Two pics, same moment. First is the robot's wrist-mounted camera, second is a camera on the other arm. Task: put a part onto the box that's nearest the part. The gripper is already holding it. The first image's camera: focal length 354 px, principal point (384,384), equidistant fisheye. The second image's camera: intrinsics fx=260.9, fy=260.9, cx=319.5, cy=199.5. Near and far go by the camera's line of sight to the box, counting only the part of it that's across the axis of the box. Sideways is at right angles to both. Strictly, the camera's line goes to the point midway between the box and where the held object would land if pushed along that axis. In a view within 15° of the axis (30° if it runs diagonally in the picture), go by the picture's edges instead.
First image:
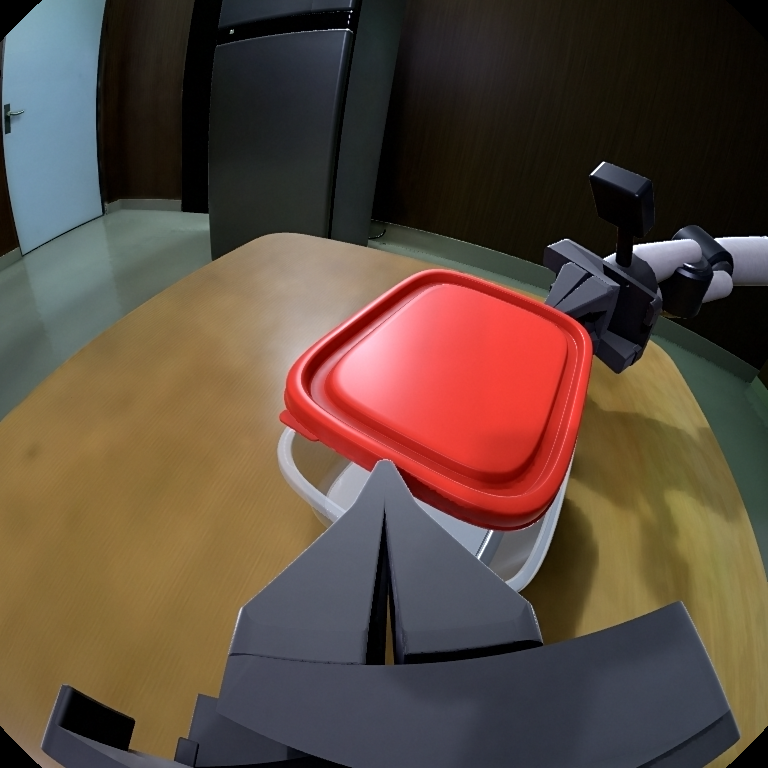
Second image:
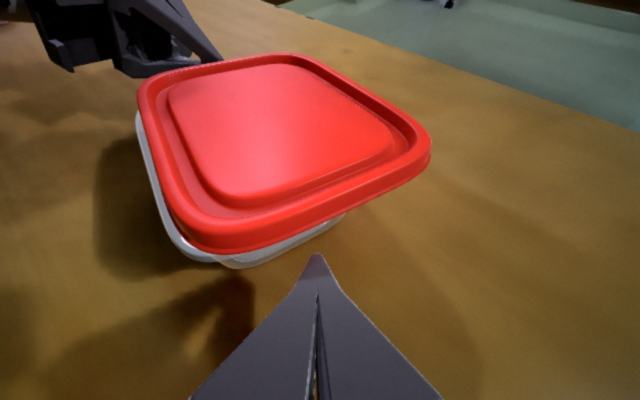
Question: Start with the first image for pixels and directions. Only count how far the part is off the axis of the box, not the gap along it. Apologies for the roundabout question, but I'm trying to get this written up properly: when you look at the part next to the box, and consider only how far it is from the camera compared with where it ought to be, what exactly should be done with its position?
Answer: Move it closer to the camera

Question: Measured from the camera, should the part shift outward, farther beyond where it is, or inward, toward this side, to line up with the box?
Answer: Inward

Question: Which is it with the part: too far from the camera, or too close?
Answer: Too far from the camera, 18.6 mm.

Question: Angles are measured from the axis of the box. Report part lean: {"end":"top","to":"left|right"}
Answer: {"end":"top","to":"left"}

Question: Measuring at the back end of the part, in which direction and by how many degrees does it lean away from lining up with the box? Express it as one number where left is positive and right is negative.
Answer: +4°

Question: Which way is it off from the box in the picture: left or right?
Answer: Left

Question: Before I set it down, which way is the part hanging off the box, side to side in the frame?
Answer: Left

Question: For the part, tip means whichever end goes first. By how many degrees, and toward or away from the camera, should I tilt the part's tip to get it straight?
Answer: 4 degrees, toward the camera.

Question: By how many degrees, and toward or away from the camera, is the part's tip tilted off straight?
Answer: 4 degrees, away from the camera.
